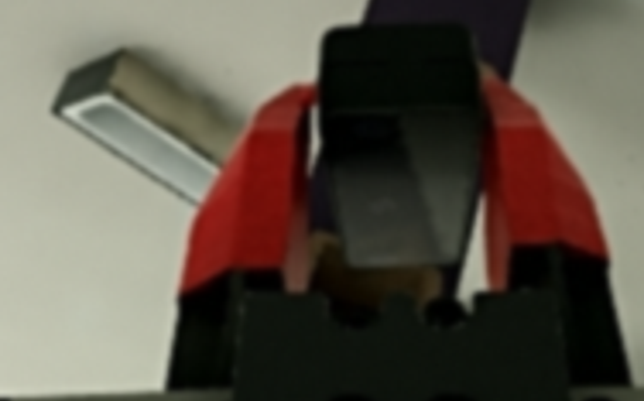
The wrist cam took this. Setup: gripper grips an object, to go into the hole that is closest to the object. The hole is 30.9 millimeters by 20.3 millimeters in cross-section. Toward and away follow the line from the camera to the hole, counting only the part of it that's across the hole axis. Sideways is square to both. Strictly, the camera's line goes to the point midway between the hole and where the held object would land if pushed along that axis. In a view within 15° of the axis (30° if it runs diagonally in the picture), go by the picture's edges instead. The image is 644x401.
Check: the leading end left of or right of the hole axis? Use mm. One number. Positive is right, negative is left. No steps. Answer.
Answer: 1.1
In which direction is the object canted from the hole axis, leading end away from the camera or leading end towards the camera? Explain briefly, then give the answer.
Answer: Leading end at (401, 235)
50 mm back along its center line: (400, 155)
If it were straight, that would be at (451, 140)
The difference has a component of 34.1 px towards the camera
At about 4.41 px/mm, that's 34.1 / 4.41 = 7.7 mm
Its back end leans asin(7.7 / 50) = 9° that way, so its leading end points away from the camera
Answer: away
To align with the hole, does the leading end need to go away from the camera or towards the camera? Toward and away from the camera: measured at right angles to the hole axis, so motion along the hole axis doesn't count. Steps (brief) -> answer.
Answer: Leading end at (401, 235), hole at (366, 293)
Gap along the axis ≈ 21.5 mm
Pushed straight in, it lands at (385, 266)
Its miss has a component of 32.6 px away from the camera
Scale that way ≈ 3.64 px/mm
Offset = 32.6 / 3.64 = 9.0 mm
Answer: towards
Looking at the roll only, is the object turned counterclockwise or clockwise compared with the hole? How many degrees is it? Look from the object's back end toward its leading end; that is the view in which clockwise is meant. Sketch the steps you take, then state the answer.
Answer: Across its leading end, its midline runs from (350, 236) to (453, 233)
Matched to the hole, that would run from (352, 222) to (451, 247)
So it's rolled about 17° counterclockwise
Answer: counterclockwise, 17°
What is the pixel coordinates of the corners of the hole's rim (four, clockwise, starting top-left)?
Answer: (319, 239), (433, 275), (414, 348), (296, 311)
